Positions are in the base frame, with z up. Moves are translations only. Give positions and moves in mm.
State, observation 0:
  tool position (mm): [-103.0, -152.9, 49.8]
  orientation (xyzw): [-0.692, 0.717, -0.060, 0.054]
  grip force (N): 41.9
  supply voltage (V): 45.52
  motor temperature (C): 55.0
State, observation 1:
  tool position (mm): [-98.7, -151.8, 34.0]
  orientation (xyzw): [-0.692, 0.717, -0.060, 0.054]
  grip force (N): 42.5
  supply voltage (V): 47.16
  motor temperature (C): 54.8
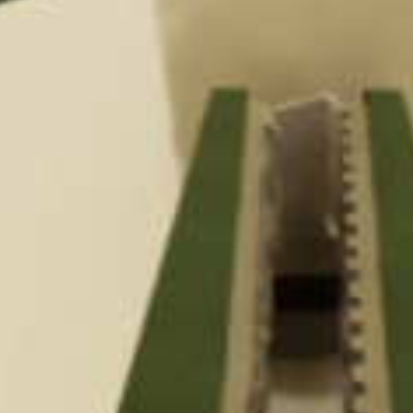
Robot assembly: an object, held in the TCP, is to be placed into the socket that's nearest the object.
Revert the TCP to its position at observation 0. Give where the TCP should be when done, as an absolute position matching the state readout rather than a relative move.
[-103.0, -152.9, 49.8]
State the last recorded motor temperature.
54.8 C
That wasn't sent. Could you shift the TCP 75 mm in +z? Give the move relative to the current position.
[0.0, 0.0, 75.0]
